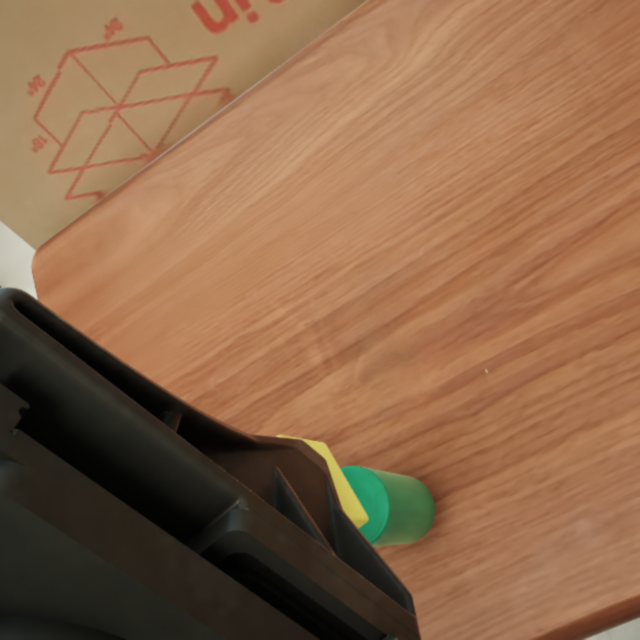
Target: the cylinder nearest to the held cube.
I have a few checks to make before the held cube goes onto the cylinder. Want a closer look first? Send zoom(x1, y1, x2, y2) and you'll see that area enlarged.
zoom(220, 350, 450, 580)
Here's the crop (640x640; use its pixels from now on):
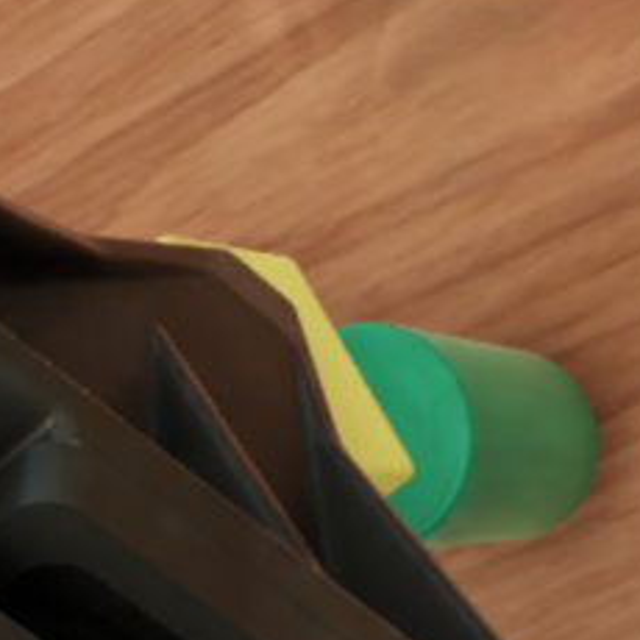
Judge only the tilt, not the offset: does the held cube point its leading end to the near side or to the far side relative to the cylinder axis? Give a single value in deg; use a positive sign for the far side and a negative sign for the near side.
-5
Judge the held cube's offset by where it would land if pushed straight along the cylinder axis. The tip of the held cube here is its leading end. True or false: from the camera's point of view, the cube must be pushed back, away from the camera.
False
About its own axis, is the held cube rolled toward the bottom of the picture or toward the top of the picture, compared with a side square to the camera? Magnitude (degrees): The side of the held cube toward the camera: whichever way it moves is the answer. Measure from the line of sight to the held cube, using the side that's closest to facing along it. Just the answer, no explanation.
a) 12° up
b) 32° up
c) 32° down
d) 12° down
b
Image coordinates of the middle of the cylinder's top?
(364, 435)
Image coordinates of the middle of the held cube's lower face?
(268, 429)
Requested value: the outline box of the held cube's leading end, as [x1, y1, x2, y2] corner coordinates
[131, 254, 422, 610]
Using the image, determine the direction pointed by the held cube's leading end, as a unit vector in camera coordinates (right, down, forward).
[0.51, 0.24, 0.83]
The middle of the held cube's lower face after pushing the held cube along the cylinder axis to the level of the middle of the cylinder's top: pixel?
(343, 431)
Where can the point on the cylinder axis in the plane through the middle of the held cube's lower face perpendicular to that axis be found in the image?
(291, 433)
